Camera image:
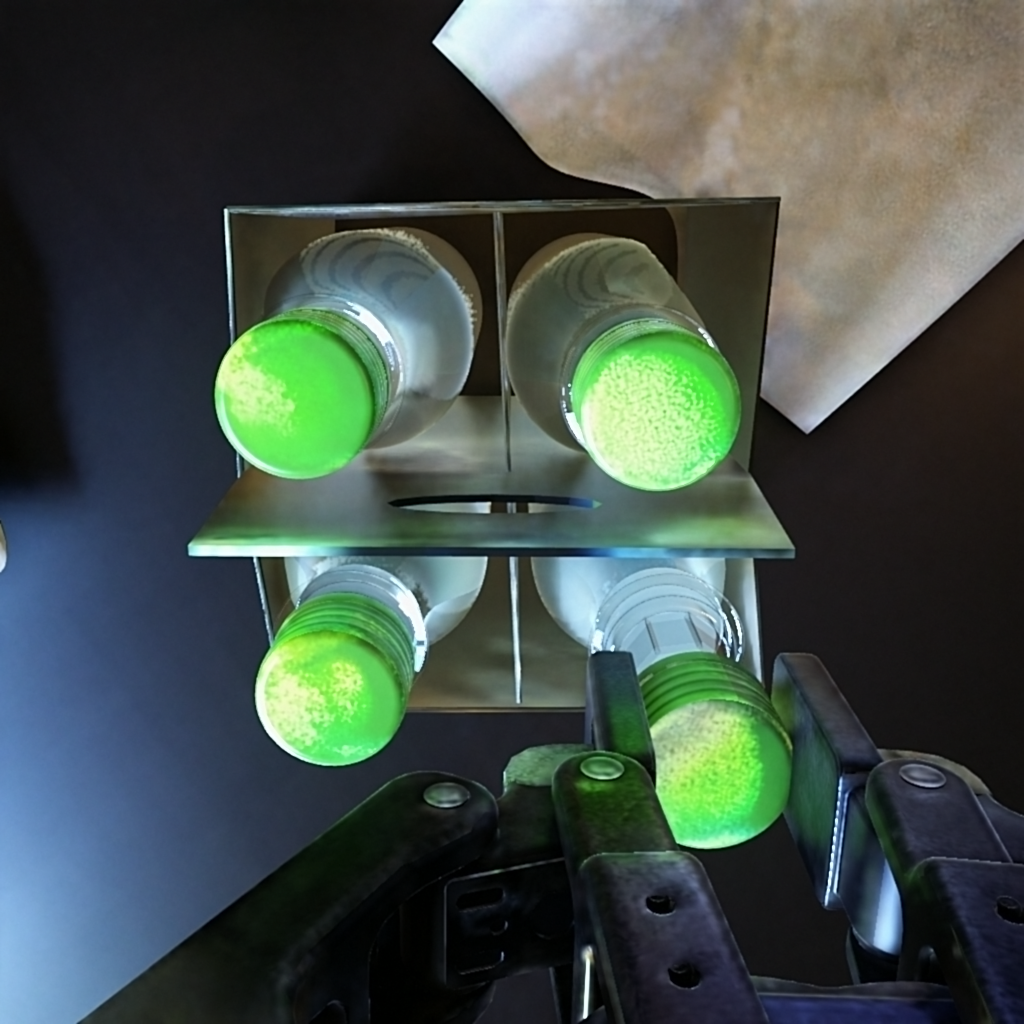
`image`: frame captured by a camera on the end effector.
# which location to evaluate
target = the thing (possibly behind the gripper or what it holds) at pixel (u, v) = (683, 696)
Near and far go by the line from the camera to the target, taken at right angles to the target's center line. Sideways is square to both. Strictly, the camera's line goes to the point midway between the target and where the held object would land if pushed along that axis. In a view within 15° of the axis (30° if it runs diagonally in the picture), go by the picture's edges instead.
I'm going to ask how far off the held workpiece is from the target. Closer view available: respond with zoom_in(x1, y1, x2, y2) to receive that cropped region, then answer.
zoom_in(570, 580, 810, 820)
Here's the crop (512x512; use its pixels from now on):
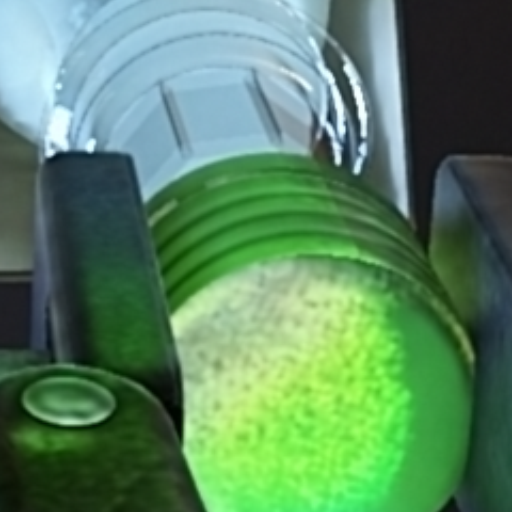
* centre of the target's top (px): (243, 248)
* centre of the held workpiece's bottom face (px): (262, 303)
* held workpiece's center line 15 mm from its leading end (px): (299, 402)
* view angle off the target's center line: 28°
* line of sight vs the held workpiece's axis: 29°
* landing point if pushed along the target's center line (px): (250, 270)
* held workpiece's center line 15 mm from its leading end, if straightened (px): (297, 404)

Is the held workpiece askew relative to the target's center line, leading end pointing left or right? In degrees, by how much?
left, 1°

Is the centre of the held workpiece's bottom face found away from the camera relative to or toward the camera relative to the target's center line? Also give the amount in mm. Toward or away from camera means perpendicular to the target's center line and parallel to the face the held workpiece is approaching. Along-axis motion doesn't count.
away, 2.0 mm
